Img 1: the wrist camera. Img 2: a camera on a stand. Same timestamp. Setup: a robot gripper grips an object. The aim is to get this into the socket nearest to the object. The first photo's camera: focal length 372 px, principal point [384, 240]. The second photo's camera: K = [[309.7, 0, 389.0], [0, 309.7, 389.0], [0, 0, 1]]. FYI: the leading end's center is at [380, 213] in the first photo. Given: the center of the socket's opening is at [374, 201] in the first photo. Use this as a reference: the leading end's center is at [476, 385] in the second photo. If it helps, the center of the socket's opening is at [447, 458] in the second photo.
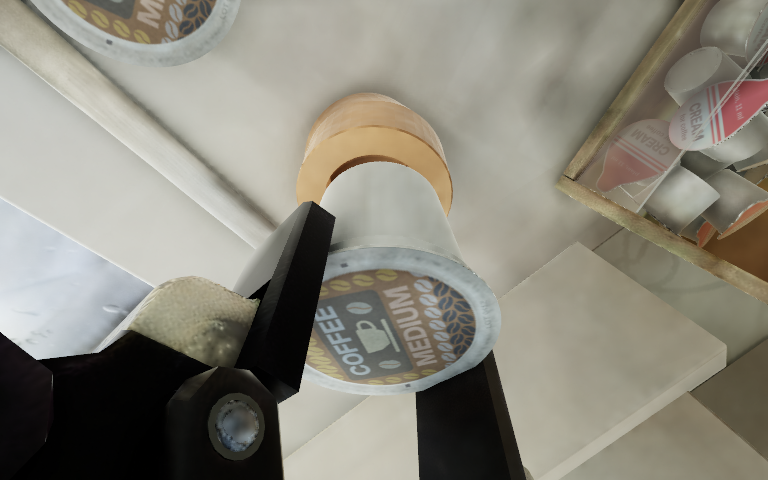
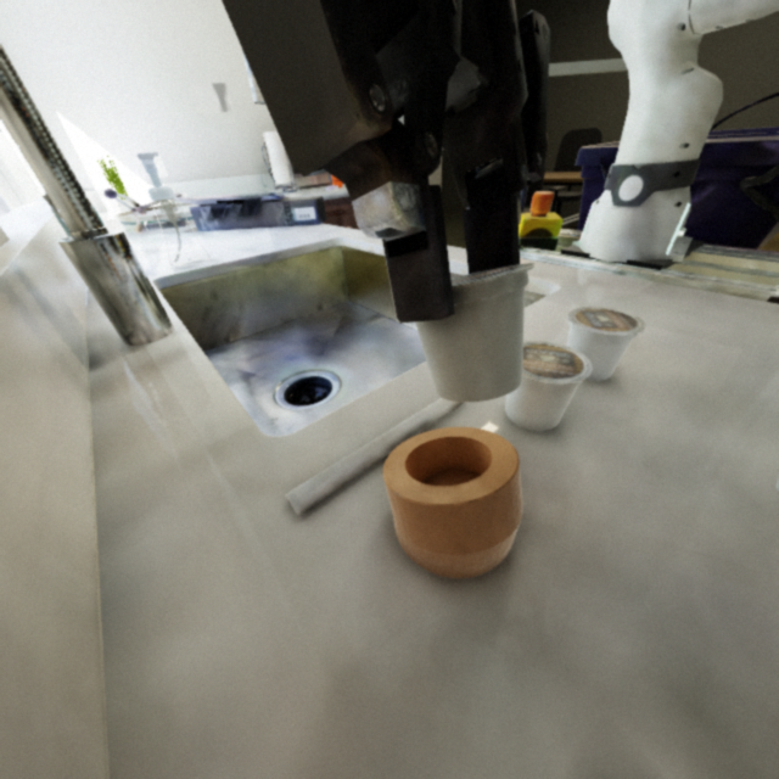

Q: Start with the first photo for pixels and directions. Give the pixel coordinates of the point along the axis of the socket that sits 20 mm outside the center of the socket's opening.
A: [373, 231]
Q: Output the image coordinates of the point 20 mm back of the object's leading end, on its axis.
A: [380, 257]
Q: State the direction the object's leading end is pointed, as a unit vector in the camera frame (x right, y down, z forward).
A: [-0.02, -0.64, 0.77]
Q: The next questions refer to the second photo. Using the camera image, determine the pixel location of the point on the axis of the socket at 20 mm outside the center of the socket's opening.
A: [440, 421]
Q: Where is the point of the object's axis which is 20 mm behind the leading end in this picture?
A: [471, 340]
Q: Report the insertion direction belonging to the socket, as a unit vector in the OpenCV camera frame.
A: [0.21, 0.92, 0.32]
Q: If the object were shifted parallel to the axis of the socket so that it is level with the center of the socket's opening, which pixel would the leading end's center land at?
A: [485, 452]
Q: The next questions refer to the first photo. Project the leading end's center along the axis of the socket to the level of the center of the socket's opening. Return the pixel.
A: [380, 161]
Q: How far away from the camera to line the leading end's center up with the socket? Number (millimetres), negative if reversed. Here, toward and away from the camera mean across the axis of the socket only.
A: 18
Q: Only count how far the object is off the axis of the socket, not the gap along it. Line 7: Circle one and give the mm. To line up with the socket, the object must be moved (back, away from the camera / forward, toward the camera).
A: Back, away from the camera, 18 mm
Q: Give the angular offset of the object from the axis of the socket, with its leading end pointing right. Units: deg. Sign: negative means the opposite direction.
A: -1
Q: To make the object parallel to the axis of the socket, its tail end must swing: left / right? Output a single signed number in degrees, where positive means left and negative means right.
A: 1
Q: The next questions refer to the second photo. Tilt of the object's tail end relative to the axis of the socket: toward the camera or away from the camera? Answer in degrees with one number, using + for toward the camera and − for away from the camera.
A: 1
